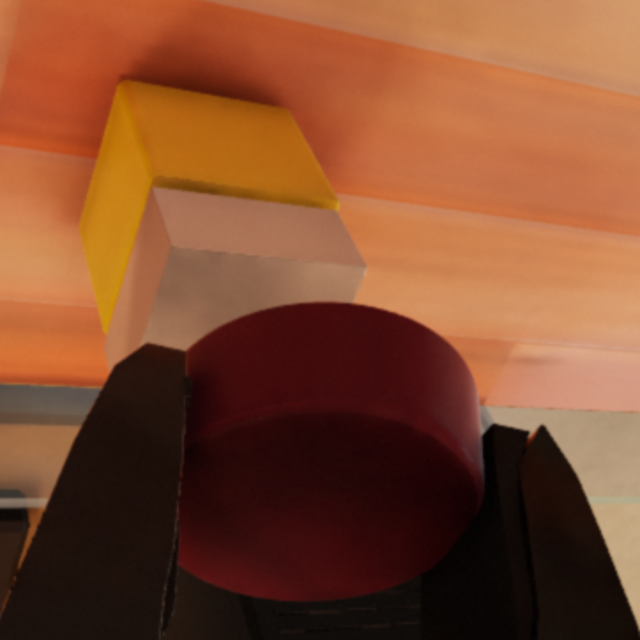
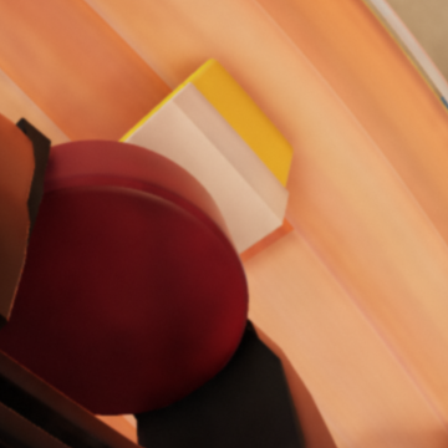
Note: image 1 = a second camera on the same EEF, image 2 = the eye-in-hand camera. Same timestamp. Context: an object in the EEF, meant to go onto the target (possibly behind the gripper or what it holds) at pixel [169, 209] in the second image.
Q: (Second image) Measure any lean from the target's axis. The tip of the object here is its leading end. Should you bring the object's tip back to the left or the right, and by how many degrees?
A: The right, 16.6°
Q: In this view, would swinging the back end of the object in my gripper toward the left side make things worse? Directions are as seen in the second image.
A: No
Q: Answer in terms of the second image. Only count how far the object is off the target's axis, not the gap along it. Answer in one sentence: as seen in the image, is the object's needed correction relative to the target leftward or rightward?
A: Its needed correction is rightward.
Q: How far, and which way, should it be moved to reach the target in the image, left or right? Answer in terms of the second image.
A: 6 mm right
